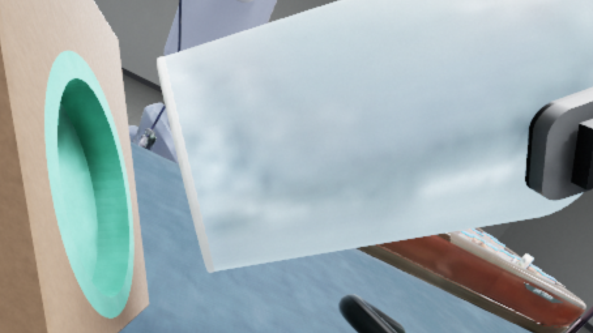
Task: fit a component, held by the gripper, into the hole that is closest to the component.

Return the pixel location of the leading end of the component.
(184, 173)

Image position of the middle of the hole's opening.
(101, 194)

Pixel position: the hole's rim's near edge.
(63, 199)

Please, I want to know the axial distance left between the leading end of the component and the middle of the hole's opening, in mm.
26.5

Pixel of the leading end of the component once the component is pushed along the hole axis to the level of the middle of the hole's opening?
(99, 181)

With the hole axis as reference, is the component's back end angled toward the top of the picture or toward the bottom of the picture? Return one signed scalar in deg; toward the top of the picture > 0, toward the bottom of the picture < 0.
7.7

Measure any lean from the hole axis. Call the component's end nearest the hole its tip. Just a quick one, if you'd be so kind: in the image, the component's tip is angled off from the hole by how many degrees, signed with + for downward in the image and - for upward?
+7.7°

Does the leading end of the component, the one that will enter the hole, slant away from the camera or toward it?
toward

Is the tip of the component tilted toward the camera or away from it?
toward
